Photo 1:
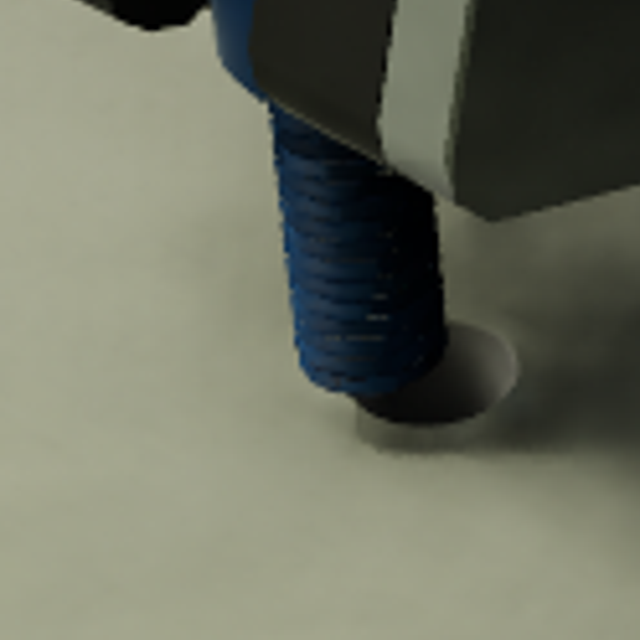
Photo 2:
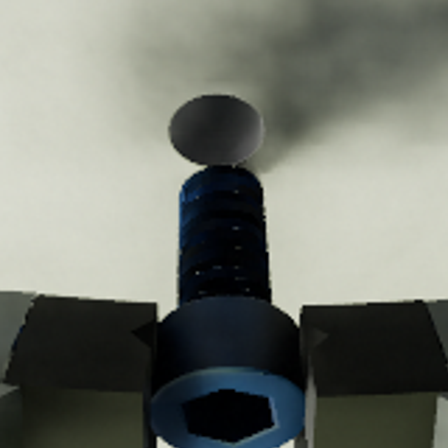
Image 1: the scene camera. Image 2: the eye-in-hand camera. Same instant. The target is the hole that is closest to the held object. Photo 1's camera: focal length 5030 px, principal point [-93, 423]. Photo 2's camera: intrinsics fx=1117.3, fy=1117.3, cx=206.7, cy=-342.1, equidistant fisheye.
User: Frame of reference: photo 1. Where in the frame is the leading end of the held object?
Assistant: [372, 348]
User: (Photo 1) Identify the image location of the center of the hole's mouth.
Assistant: [431, 370]
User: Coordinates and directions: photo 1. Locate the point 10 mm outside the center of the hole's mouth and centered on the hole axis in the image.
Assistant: [416, 222]
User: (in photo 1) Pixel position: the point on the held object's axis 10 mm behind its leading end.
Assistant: [356, 198]
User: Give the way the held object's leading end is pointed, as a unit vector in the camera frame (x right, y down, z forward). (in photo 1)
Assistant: [0.14, 0.77, 0.62]
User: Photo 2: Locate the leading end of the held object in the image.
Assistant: [221, 192]
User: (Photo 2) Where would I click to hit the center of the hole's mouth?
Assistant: [216, 132]
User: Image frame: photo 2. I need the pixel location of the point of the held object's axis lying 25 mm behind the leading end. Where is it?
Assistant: [227, 388]
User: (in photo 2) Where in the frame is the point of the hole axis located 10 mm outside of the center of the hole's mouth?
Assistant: [217, 198]
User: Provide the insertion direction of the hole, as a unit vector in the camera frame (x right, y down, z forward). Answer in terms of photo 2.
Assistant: [0.00, -0.23, 0.97]
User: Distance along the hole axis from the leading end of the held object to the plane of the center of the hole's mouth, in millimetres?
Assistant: 4.3 mm
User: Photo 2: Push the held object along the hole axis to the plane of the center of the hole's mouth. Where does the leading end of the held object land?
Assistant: [220, 165]
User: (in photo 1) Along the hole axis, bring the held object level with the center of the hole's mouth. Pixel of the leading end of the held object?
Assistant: [379, 411]
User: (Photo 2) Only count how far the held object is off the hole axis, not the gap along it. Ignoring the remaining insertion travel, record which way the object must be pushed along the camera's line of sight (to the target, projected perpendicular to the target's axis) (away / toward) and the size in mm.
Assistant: Toward, 4.3 mm
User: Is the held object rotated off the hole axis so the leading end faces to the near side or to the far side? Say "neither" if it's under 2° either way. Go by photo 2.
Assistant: neither
